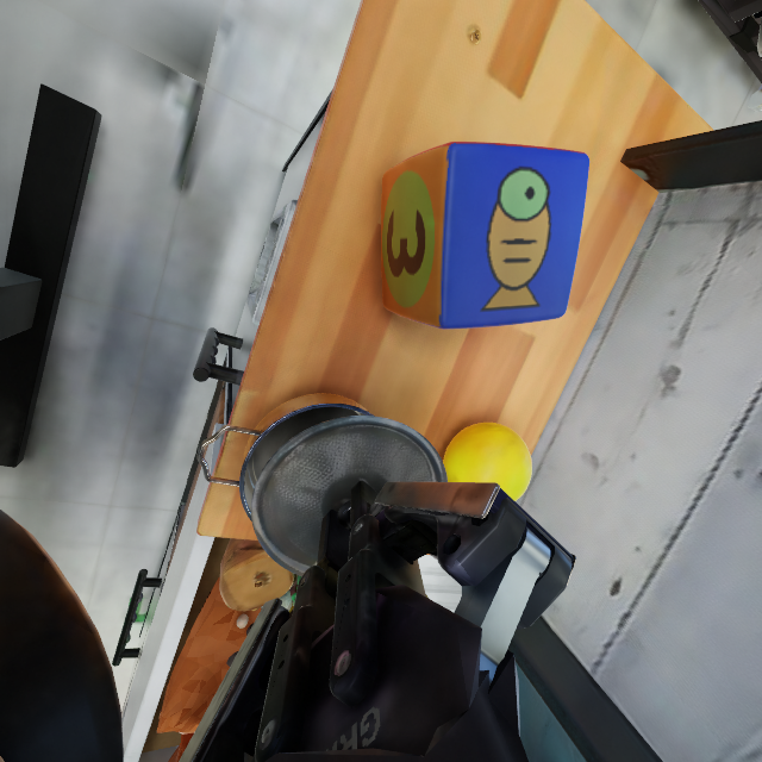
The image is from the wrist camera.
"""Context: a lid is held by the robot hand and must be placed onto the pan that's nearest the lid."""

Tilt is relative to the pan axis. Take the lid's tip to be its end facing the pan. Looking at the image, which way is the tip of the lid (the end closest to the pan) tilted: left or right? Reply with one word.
right
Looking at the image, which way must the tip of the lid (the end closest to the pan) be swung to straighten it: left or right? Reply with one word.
left
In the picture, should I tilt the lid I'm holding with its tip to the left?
Yes
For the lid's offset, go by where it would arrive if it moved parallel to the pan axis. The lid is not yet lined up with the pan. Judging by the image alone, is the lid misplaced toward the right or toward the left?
Toward the right
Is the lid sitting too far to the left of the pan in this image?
No
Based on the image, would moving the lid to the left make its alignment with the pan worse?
No
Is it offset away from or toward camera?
Toward
